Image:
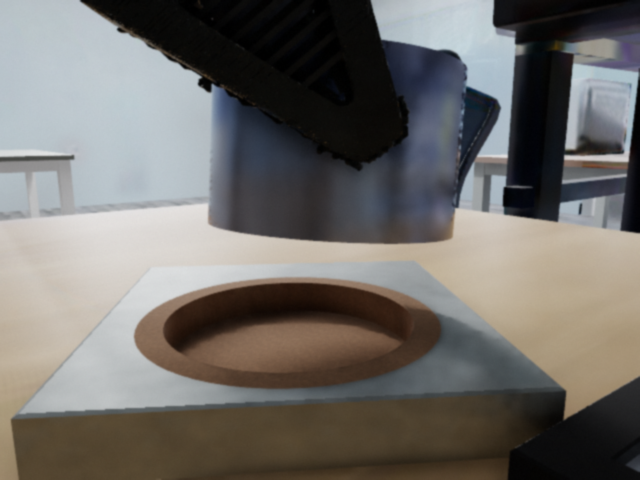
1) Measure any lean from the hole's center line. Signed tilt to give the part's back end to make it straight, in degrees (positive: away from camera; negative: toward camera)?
-4°
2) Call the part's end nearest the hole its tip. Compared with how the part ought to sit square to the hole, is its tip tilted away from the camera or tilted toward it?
Toward it
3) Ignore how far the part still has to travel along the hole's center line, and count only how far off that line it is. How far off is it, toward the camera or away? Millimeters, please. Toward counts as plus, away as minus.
-5.8 mm
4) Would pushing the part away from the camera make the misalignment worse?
Yes
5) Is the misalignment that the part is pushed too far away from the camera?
Yes
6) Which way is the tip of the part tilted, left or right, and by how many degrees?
Left, 3 degrees
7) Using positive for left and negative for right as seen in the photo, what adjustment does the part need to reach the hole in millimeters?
+14.1 mm
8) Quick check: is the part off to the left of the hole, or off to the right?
It's off to the right.
